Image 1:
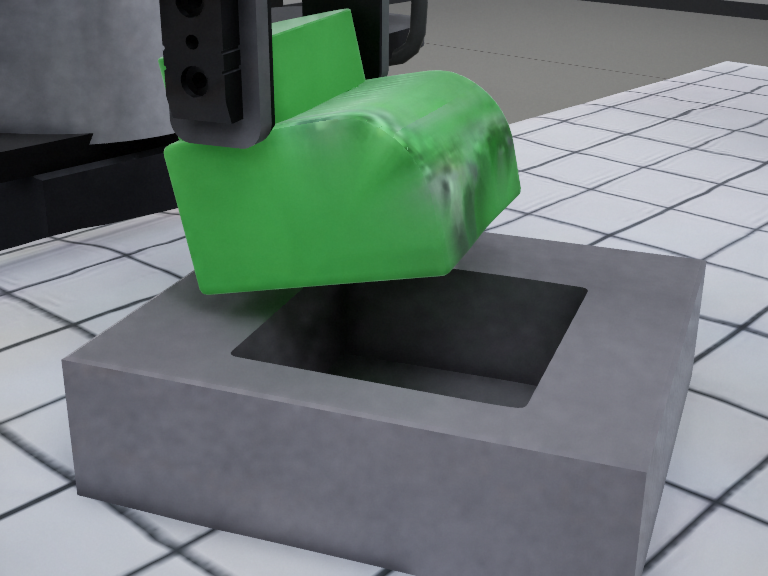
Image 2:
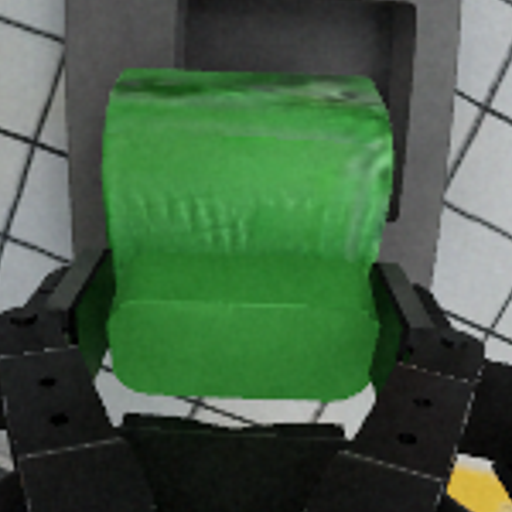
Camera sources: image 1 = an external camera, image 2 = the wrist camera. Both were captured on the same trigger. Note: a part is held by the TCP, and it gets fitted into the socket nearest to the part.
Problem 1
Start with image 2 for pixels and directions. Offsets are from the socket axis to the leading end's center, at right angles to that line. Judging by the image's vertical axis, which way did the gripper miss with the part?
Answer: Down
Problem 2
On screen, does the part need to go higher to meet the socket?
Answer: Yes
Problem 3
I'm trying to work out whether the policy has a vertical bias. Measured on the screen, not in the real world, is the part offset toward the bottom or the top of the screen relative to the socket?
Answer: Bottom
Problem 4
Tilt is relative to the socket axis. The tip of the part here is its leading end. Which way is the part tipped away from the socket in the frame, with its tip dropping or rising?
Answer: rising
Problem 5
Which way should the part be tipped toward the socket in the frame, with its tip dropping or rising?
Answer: dropping
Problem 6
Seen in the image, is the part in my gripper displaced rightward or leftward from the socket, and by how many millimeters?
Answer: Leftward, 15 mm
